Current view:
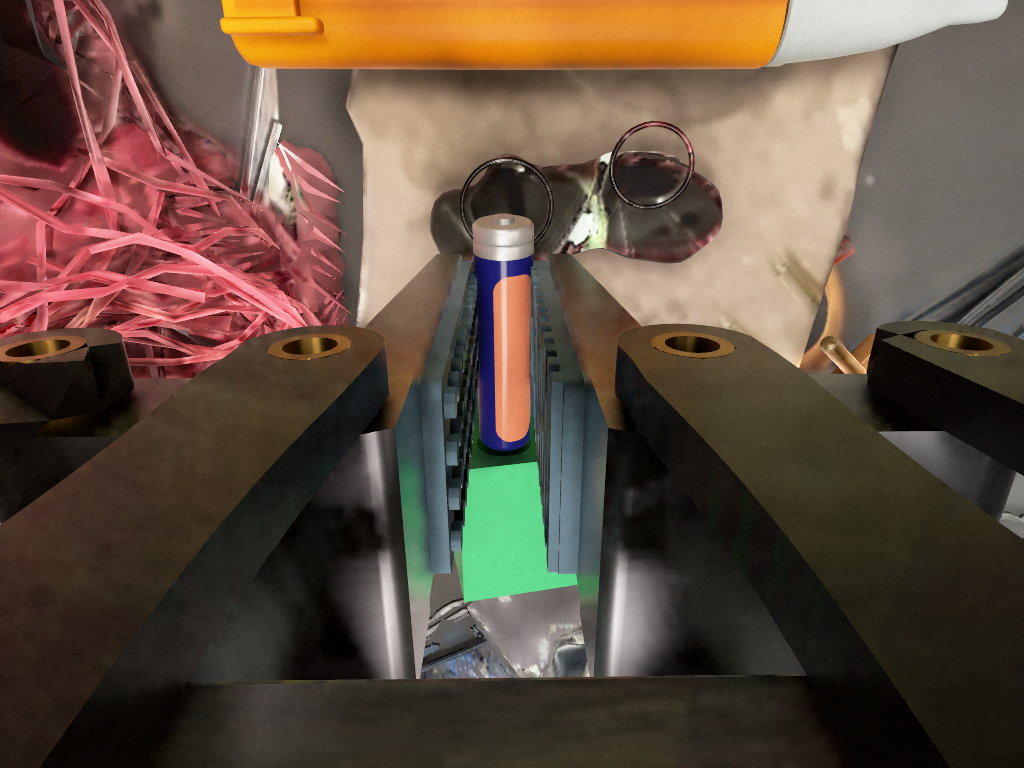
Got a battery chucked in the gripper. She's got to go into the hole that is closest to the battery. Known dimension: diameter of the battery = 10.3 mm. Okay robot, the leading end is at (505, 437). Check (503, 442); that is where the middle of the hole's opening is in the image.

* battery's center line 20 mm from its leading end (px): (504, 348)
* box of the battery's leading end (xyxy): [479, 423, 530, 452]
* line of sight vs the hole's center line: 63 degrees
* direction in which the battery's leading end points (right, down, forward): [0.00, 0.87, 0.50]
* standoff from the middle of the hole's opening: 2.4 mm
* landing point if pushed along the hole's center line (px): (505, 448)
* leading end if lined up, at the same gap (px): (503, 432)
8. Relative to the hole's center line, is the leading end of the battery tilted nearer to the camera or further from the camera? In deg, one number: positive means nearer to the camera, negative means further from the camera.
-8
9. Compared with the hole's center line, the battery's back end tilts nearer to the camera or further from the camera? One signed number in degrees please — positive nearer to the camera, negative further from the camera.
8
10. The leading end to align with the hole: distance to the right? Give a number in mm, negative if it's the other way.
-0.3
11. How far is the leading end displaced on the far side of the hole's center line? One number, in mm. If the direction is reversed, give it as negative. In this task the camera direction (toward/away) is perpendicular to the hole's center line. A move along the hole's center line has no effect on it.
-2.3
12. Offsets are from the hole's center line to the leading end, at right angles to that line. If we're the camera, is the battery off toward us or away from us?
toward us
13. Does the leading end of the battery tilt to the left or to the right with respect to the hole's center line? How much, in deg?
0 degrees
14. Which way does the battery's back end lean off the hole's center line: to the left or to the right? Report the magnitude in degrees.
0 degrees
